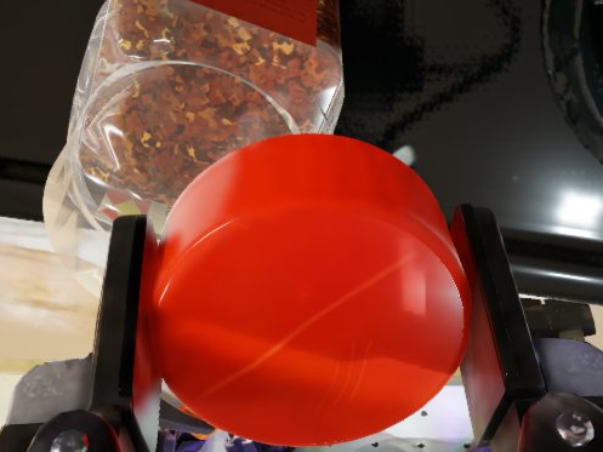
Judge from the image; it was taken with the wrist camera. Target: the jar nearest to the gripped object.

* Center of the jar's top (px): (171, 228)
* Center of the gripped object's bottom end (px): (304, 264)
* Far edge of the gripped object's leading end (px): (281, 370)
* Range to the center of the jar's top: 14.4 cm
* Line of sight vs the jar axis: 35.8 deg
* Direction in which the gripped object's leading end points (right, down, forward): [-0.06, -0.54, 0.84]
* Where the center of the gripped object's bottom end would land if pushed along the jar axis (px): (304, 250)
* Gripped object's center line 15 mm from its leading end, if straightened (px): (303, 315)
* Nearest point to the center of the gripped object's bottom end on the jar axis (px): (167, 242)
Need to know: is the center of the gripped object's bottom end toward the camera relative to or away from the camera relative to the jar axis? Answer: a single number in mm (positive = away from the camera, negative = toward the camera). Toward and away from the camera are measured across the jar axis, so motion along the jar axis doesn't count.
+0.3
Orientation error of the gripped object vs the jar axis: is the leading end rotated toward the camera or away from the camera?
Away
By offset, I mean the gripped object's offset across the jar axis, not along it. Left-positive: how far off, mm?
-26.5 mm
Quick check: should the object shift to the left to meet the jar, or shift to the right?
It should shift to the left.
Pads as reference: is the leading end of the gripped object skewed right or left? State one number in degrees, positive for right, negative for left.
-1.0
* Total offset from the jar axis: 26.5 mm
